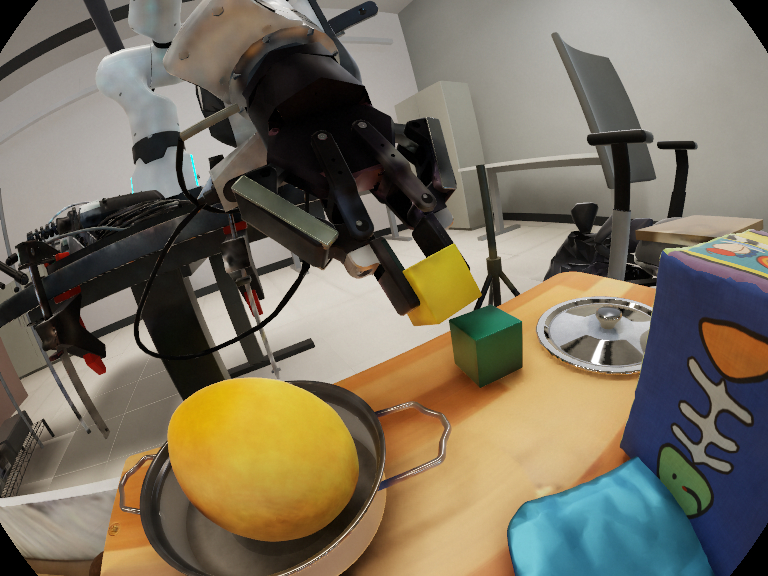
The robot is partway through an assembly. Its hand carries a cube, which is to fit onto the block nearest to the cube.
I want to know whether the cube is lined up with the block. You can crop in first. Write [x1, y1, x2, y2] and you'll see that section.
[360, 200, 610, 450]
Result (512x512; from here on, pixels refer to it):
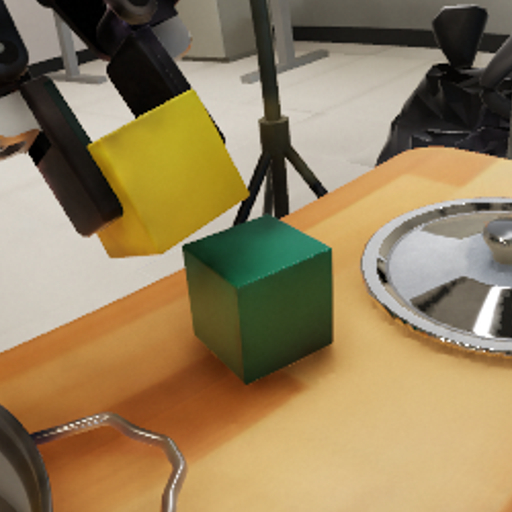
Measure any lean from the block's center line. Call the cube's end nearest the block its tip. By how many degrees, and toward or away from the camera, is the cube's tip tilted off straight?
13 degrees, toward the camera.
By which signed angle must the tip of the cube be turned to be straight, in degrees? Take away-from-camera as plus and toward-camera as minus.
+13°
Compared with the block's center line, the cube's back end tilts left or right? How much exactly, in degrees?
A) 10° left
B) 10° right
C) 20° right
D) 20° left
D
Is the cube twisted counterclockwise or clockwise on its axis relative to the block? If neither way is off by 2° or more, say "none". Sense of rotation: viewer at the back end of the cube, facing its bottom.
Counterclockwise
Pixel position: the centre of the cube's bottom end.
(177, 229)
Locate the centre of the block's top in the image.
(255, 245)
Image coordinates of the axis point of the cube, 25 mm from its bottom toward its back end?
(130, 141)
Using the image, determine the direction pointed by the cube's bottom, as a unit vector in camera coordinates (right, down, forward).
[0.48, 0.88, 0.00]
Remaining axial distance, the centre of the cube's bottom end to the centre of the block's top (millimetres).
9 mm
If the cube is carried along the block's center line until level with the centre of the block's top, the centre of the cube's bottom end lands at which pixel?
(182, 260)
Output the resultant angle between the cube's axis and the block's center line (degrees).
24°
